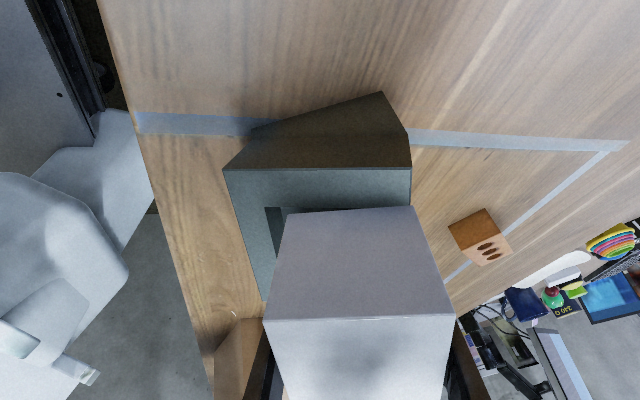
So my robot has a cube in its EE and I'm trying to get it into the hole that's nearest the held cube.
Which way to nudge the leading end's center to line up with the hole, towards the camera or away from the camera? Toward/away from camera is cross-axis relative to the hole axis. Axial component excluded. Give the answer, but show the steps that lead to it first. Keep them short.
Leading end at [352, 255], hole at [325, 252]
Gap along the axis ≈ 5.5 mm
Pushed straight in, it lands at [353, 249]
Its miss has a component of 9.6 px towards the camera
Scale that way ≈ 1.24 px/mm
Offset = 9.6 / 1.24 = 7.7 mm
Answer: Away

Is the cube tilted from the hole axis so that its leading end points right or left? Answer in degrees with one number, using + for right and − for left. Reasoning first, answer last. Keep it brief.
Leading end at [352, 255]
50 mm back along its center line: [358, 335]
If it were straight, that would be at [341, 334]
The difference has a component of 17.0 px right
At about 2.33 px/mm, that's 17.0 / 2.33 = 7.3 mm
Its rear end leans asin(7.3 / 50) = 8° that way, so its leading end points left
Answer: -8

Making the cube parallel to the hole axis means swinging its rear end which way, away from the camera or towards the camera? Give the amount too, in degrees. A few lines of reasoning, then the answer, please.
Leading end at [352, 255]
50 mm back along its center line: [358, 335]
If it were straight, that would be at [341, 334]
The difference has a component of 1.5 px towards the camera
At about 1.38 px/mm, that's 1.5 / 1.38 = 1.1 mm
Its rear end leans asin(1.1 / 50) = 1° that way, so its leading end points away from the camera
Answer: Away, 1 deg

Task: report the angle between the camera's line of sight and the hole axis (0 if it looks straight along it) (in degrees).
44 deg

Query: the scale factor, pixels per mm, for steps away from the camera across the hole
1.2
